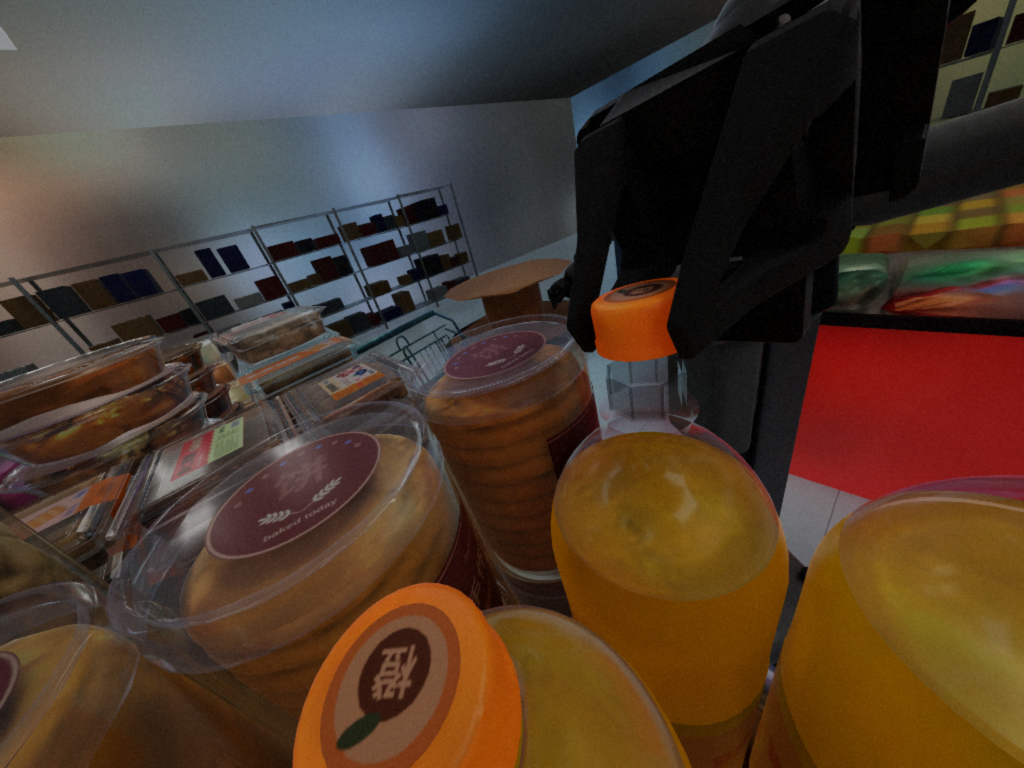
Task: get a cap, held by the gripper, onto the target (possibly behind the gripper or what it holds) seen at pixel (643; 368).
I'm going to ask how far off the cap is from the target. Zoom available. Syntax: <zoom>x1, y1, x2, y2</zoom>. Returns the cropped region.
<zoom>570, 270, 720, 420</zoom>
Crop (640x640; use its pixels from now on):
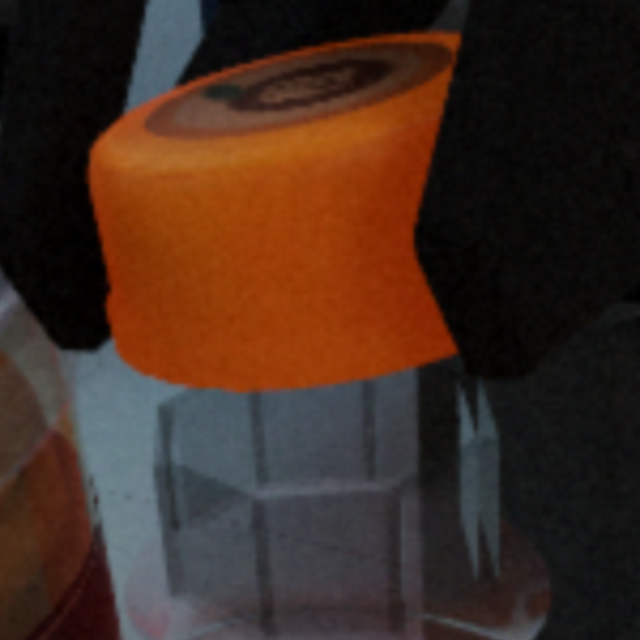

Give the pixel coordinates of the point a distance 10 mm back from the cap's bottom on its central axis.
(304, 174)

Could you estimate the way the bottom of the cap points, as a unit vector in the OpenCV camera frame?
[0.29, 0.87, 0.39]

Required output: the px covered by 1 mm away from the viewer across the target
6.2

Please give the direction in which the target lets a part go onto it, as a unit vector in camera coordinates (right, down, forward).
[0.24, 0.85, 0.47]

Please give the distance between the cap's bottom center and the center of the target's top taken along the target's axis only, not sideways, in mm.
9.3

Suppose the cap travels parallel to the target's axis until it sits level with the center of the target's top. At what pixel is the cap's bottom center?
(329, 406)

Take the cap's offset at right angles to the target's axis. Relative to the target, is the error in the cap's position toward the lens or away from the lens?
Away from the lens

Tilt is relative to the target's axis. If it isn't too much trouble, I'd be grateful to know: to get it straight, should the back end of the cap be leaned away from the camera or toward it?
Toward

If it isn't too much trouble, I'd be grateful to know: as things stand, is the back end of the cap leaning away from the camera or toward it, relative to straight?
Away

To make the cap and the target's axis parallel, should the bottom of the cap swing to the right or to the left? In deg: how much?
4 degrees left

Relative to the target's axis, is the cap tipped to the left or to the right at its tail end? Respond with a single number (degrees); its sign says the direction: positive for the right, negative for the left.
-4

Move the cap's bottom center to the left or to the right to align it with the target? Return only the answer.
Left
